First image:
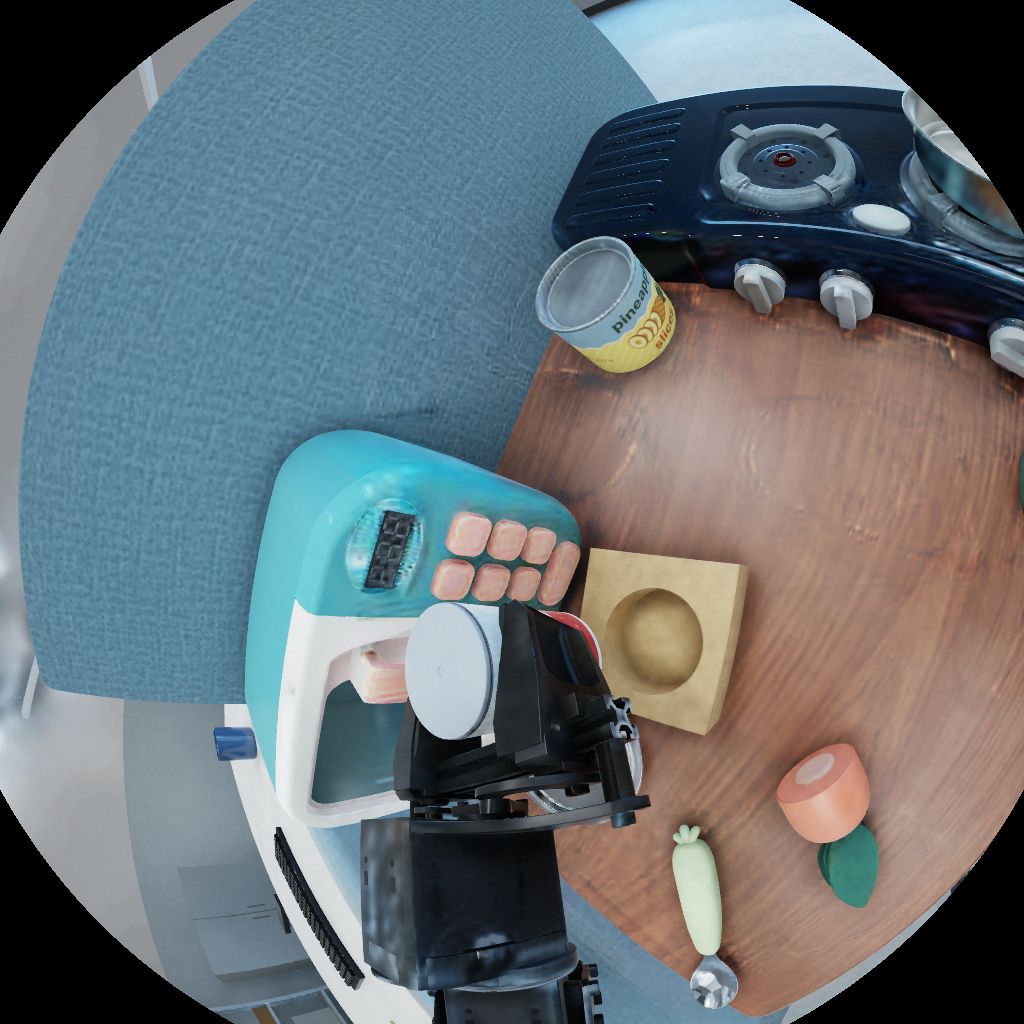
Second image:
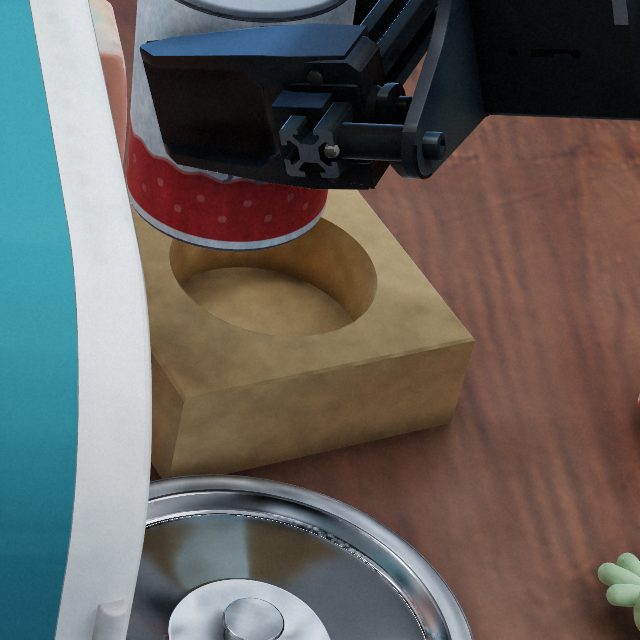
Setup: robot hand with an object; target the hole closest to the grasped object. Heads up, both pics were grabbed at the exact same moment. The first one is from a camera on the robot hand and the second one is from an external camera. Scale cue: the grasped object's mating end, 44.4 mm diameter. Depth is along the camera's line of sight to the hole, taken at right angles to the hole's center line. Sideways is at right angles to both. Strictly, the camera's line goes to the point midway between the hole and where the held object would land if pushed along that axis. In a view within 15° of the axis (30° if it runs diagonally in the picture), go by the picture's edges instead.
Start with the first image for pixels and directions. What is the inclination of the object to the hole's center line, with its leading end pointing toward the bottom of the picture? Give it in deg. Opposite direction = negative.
4

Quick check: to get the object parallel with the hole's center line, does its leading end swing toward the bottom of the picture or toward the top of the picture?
up

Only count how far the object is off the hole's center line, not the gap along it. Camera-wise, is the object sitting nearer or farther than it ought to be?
farther

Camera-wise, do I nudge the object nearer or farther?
nearer

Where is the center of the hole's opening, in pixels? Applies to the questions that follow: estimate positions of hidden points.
[650, 642]

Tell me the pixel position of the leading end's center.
[558, 663]

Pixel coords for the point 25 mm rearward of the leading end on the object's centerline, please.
[517, 667]

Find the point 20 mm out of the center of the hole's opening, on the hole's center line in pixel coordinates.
[631, 647]

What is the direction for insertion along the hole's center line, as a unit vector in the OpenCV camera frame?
[0.68, 0.16, 0.71]

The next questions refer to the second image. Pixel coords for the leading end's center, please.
[226, 193]

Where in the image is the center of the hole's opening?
[273, 267]

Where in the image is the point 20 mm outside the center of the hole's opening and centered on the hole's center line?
[288, 200]

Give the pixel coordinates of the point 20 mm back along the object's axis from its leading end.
[234, 117]

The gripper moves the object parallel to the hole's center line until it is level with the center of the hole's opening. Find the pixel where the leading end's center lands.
[202, 315]

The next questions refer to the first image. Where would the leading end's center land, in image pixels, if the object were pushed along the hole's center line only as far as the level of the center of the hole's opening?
[601, 653]

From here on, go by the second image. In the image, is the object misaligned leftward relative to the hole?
Yes

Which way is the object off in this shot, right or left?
It's off to the left.
